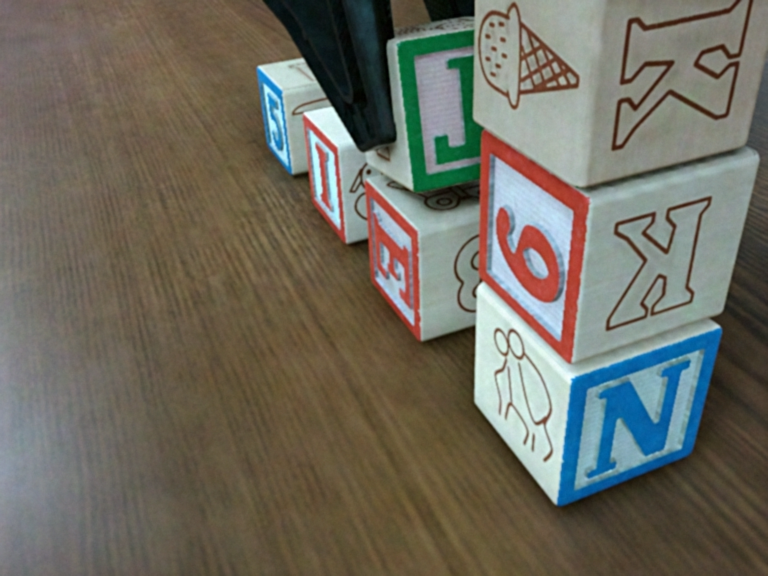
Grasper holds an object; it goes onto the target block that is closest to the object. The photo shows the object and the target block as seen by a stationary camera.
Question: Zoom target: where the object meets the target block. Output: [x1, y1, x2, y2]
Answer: [320, 0, 660, 340]
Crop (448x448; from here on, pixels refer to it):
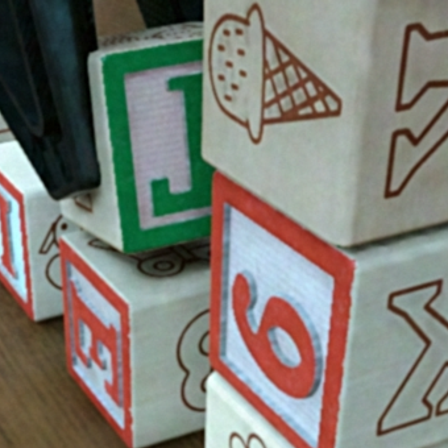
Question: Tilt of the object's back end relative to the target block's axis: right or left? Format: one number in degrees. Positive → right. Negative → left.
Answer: -5
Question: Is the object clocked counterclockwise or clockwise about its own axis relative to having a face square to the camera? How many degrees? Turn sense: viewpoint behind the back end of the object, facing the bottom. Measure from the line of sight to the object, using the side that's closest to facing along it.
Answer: 23 degrees counterclockwise
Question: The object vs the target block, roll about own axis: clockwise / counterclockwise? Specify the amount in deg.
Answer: 3 degrees clockwise
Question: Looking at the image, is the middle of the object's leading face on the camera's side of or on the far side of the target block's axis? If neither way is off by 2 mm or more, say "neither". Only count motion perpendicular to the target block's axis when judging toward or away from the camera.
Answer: neither
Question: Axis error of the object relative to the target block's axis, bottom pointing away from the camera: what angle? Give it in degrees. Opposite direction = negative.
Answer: -10
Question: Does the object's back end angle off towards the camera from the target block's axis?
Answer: no
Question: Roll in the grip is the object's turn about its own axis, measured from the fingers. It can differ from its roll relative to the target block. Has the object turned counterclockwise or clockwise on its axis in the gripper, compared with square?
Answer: clockwise
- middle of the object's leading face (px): (171, 219)
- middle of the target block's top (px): (169, 246)
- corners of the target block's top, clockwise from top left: (56, 232), (204, 198), (292, 261), (127, 304)
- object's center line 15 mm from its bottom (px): (162, 130)
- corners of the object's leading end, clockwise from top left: (61, 220), (210, 189), (293, 219), (123, 257)
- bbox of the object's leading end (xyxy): [61, 189, 293, 257]
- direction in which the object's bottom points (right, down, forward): [0.13, 0.91, 0.39]
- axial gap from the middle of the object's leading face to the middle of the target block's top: 5.4 mm
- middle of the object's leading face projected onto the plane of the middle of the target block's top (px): (171, 248)
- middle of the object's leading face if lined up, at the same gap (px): (169, 217)
